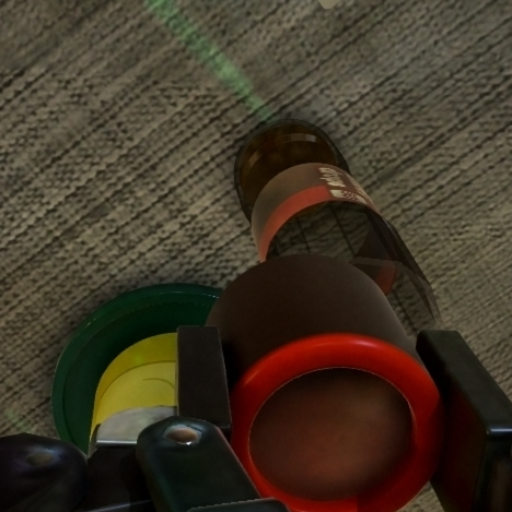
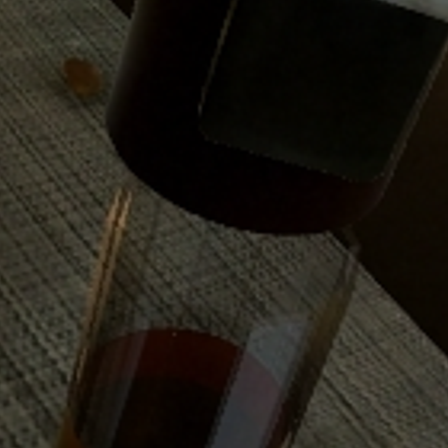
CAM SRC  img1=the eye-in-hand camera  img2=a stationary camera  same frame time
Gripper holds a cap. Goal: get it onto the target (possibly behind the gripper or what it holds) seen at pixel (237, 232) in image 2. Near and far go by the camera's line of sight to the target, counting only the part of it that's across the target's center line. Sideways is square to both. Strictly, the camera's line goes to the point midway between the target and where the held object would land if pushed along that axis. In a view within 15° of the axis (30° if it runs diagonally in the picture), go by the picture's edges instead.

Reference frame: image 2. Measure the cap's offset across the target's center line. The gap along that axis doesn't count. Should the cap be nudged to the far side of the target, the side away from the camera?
No
